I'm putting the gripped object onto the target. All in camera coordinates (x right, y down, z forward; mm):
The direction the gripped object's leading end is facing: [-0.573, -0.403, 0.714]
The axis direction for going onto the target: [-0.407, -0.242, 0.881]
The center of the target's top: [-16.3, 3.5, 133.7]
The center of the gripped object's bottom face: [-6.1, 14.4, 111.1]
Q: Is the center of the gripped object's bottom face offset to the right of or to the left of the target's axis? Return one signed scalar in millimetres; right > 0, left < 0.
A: -1

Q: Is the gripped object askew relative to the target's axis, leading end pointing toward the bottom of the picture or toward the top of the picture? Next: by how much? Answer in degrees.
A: Up, 11°

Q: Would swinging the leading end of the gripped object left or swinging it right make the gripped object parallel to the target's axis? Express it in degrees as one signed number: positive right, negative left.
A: 12

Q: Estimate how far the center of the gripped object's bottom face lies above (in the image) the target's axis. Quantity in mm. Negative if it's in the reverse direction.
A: -5
